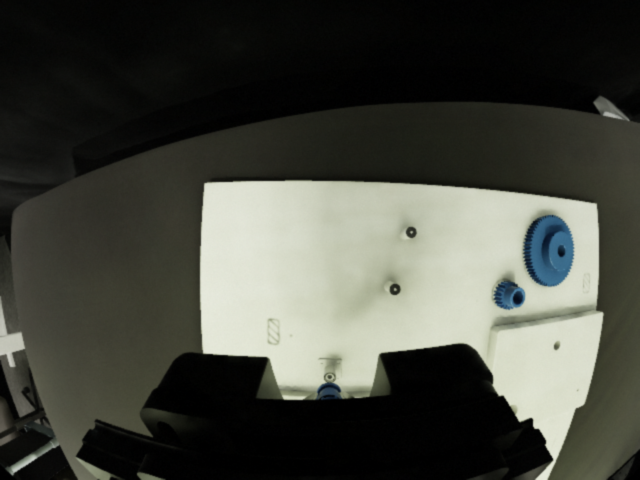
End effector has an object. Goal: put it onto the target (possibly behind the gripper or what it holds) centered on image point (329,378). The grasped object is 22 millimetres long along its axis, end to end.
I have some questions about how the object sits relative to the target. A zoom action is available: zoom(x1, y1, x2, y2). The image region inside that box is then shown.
zoom(280, 330, 380, 430)
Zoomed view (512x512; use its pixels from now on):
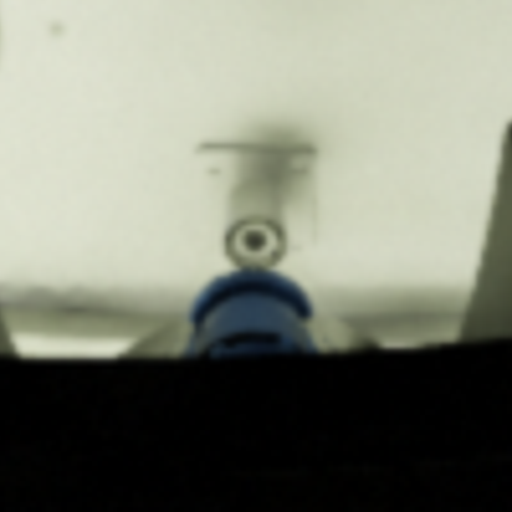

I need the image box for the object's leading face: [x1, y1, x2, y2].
[188, 266, 315, 371]

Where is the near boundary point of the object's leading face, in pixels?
(251, 265)

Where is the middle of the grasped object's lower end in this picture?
(251, 320)

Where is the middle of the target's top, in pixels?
(255, 246)

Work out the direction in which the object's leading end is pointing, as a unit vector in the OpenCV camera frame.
[0.01, 0.04, 1.00]

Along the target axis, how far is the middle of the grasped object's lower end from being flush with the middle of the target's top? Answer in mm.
31.4 mm

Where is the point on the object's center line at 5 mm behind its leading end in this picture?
(252, 340)

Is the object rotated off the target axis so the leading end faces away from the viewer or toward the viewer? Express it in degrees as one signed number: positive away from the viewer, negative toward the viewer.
-1

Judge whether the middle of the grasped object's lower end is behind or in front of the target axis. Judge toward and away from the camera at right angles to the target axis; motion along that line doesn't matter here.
In front

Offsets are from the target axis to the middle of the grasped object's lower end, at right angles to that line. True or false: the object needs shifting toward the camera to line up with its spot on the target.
False

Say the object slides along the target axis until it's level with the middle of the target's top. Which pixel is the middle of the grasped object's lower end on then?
(251, 215)
